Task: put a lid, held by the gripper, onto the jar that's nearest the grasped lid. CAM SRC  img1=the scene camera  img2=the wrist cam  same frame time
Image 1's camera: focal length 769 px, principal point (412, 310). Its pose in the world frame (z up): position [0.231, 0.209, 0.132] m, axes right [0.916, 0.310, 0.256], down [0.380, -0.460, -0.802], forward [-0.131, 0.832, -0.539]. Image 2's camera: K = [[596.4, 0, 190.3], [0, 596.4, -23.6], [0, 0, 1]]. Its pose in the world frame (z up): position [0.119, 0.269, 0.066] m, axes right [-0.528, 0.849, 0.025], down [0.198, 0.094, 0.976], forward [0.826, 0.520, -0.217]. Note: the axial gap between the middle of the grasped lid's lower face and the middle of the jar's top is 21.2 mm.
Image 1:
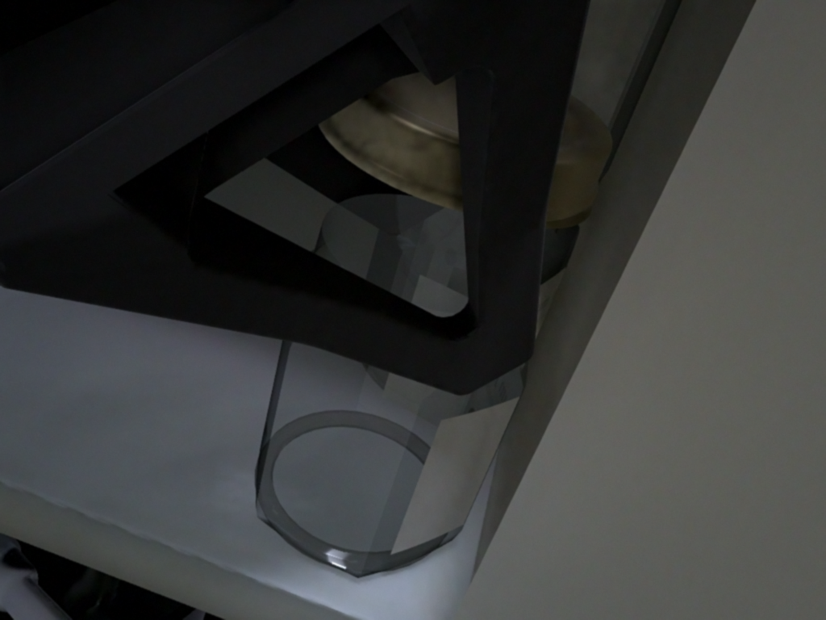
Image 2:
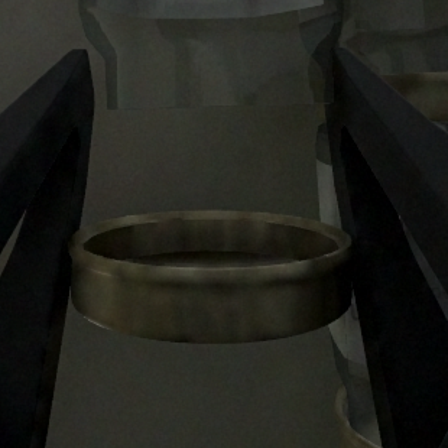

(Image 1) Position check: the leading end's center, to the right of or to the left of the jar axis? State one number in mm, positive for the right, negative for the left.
-1.1
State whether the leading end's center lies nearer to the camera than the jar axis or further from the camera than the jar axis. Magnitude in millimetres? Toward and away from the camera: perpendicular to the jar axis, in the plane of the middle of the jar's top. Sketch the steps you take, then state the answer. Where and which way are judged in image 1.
Image 1: leading end at (457, 146), jar at (431, 248)
Image 2: leading end at (209, 232), jar at (219, 106)
Let g be the gap along the axis, d the offset away from image 1's camera, and s the offset to the right in image 1
s ≈ -1.1 mm
In image 1 it looks 17.3 mm out along the axis: 0.88 g + 0.47 d = 17.3
In image 2 it looks -2.4 mm across the axis (right is positive): 0.9 d - 0.43 s = -2.4
Solving: g = 21.4 mm, d = -3.2 mm
=> Nearer, 3.2 mm
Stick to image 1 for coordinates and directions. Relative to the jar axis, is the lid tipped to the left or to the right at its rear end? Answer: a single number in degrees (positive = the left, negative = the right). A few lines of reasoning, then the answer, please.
Leading end at (457, 146)
10 mm back along its center line: (476, 88)
If it were straight, that would be at (475, 88)
The difference has a component of 0.6 px to the right
At about 6.31 px/mm, that's 0.6 / 6.31 = 0.1 mm
Its rear end leans asin(0.1 / 10) = 1° that way, so its leading end points to the left
=> -1
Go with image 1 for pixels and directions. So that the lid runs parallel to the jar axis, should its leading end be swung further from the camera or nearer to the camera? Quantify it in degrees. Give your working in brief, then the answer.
If it were straight, the lid would be seen about 70° from end-on
It's seen about 69° from end-on
Its rear end leans 70 - 69 = 1° nearer to the camera, so its leading end points further from the camera
=> Nearer, 1 degree
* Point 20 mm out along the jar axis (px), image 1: (463, 148)
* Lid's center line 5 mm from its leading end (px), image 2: (210, 264)
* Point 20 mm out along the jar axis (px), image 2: (223, 222)
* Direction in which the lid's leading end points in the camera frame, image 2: [0.00, -0.98, 0.21]
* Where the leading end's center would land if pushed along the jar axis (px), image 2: (206, 107)
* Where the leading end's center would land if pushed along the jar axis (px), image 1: (423, 254)
